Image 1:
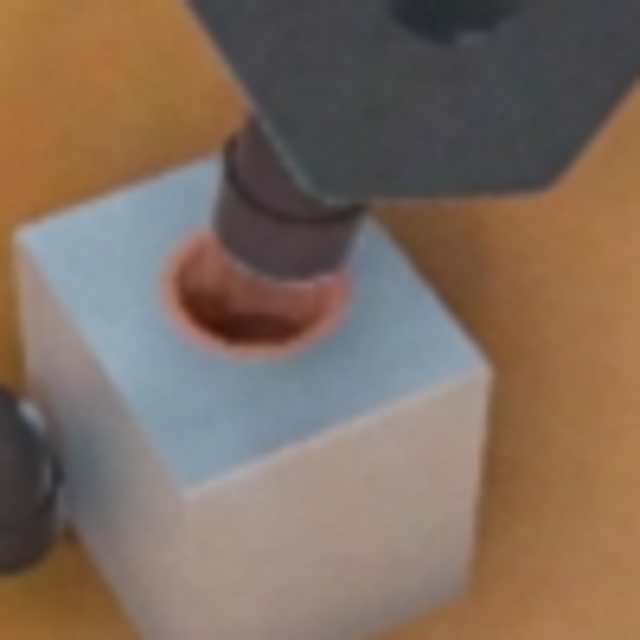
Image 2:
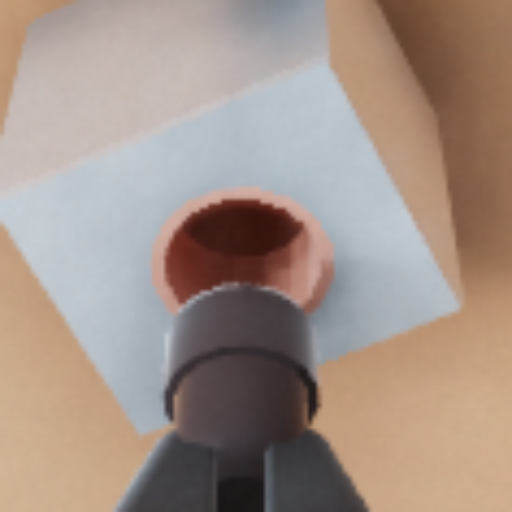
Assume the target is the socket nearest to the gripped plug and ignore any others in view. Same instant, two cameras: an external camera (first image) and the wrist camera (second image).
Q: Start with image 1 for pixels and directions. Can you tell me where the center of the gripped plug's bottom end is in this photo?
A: [282, 237]
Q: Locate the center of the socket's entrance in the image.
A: [255, 285]
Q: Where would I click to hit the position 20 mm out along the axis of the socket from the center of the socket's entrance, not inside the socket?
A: [256, 39]
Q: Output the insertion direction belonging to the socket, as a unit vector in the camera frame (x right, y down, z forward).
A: [-0.01, 0.74, 0.67]
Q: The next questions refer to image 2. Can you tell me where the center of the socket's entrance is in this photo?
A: [242, 265]
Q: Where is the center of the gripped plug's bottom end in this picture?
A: [241, 328]
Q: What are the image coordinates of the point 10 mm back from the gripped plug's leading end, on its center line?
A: [241, 461]
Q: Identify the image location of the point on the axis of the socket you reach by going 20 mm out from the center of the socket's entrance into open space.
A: [236, 489]
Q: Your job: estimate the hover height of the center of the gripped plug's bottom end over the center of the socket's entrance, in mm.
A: 4.2 mm
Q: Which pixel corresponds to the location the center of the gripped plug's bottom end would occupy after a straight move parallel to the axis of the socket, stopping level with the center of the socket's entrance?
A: [242, 287]
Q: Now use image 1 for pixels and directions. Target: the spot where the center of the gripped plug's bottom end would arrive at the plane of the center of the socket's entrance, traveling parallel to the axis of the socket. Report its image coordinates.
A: [282, 284]
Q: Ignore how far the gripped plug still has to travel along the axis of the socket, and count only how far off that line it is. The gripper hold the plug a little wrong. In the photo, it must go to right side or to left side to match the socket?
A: Left side
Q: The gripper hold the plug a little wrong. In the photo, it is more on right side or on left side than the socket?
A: Right side
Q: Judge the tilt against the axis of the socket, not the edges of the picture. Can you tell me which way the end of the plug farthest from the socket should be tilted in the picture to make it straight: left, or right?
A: Left
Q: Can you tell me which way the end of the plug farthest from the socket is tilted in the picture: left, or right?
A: Right
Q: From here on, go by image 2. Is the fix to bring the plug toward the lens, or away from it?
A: Toward the lens, 1.6 mm.
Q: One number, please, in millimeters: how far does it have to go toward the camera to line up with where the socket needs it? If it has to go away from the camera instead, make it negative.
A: +1.6 mm
